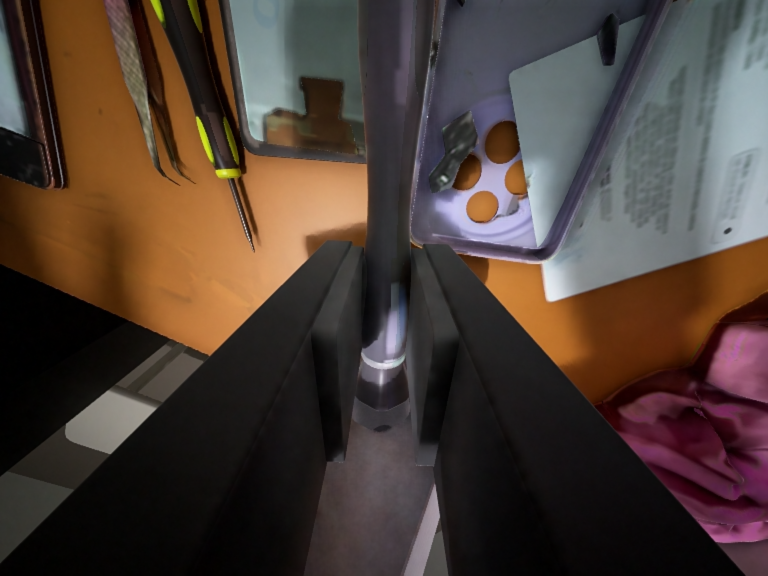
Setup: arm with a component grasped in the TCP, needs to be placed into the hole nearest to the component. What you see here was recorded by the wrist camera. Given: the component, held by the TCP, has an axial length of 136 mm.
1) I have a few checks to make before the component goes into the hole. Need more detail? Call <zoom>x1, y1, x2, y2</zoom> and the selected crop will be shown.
<zoom>220, 190, 560, 530</zoom>
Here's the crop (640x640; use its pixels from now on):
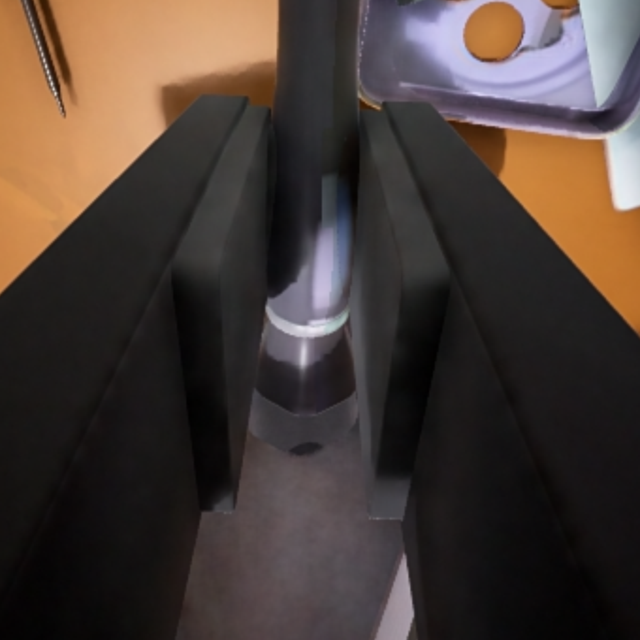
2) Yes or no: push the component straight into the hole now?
No. Tilt the component's back end 5° left, pivoting on its leading end. Shift the component 1.0 mm left and 2.0 mm towards the camera. Then guide it straight in.
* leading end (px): [305, 375]
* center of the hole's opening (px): [301, 398]
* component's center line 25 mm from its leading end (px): [309, 252]
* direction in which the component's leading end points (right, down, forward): [-0.03, 0.90, 0.44]
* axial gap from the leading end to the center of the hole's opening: 3.1 mm
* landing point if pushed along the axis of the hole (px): [306, 388]
